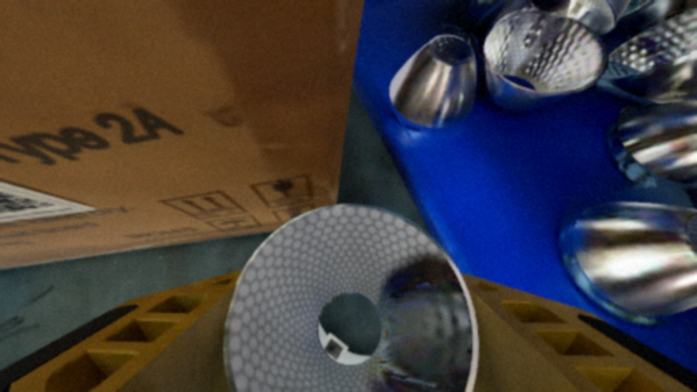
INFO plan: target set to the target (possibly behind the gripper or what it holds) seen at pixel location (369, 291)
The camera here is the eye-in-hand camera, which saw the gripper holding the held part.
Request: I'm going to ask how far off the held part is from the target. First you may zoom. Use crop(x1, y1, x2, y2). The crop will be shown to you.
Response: crop(200, 122, 470, 392)
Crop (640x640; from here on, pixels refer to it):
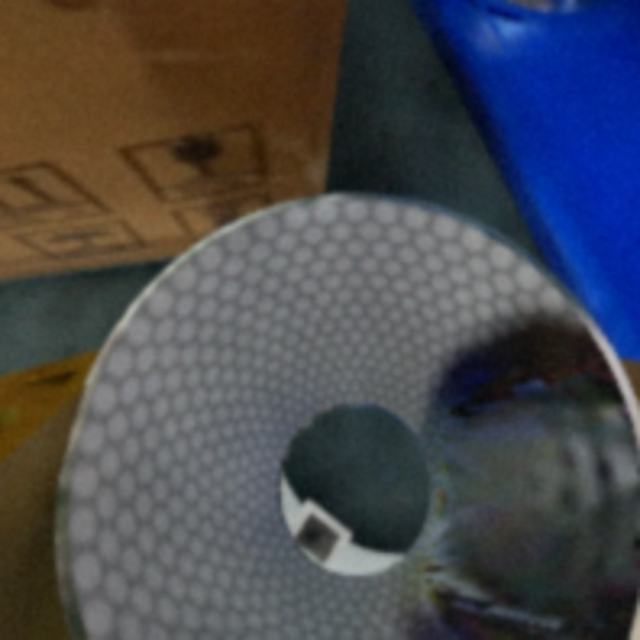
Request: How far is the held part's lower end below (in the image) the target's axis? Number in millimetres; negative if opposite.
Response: 15
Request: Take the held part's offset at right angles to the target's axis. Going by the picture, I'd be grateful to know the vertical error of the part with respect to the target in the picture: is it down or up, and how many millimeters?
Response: Down, 15 mm
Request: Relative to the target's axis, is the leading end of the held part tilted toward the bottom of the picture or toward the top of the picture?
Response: down
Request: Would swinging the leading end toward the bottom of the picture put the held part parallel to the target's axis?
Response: no
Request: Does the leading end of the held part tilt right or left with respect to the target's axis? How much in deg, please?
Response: right, 3°
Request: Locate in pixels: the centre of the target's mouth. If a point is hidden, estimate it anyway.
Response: (401, 402)
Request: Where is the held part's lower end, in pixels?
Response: (355, 484)
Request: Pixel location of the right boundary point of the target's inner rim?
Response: (536, 402)
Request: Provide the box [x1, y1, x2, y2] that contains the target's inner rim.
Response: [262, 267, 536, 563]
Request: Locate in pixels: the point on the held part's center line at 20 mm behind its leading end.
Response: (356, 467)
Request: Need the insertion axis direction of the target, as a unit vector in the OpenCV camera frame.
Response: [-0.05, 0.37, 0.93]
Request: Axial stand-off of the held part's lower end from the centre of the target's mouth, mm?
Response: Can't tell exactly from nearly end-on: roughly 30 to 47 mm. A side view would help.
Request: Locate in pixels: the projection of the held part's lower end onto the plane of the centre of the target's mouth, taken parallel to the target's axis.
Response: (347, 466)
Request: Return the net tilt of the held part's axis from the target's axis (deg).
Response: 14°
